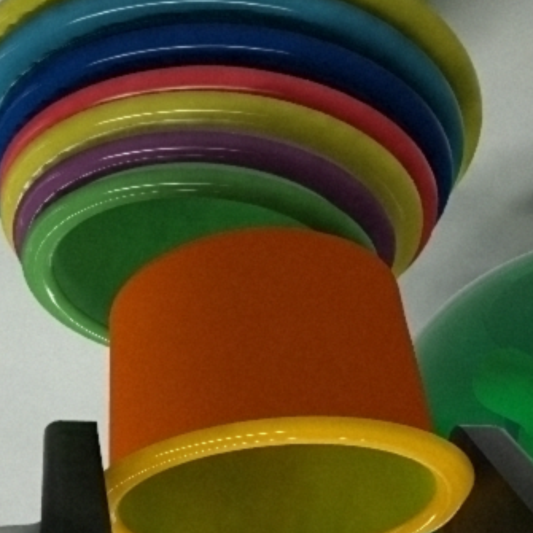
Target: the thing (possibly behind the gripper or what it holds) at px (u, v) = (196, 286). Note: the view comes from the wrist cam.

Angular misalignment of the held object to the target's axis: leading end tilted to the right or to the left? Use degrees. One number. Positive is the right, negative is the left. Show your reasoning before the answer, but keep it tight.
Leading end at [250, 298]
30 mm back along its center line: [272, 486]
If it were straight, that would be at [241, 487]
The difference has a component of 31.2 px to the right
At about 7.48 px/mm, that's 31.2 / 7.48 = 4.2 mm
Its back end leans asin(4.2 / 30) = 8° that way, so its leading end points to the left
Answer: -8

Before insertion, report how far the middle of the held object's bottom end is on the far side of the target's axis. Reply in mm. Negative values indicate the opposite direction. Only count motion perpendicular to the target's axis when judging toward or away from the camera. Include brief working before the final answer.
Leading end at [250, 298], target at [196, 286]
Gap along the axis ≈ 5.2 mm
Pushed straight in, it lands at [251, 268]
Its miss has a component of 21.1 px nearer to the camera
Scale that way ≈ 3.48 px/mm
Offset = 21.1 / 3.48 = 6.1 mm
Answer: -6.1

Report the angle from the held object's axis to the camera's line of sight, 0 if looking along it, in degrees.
59
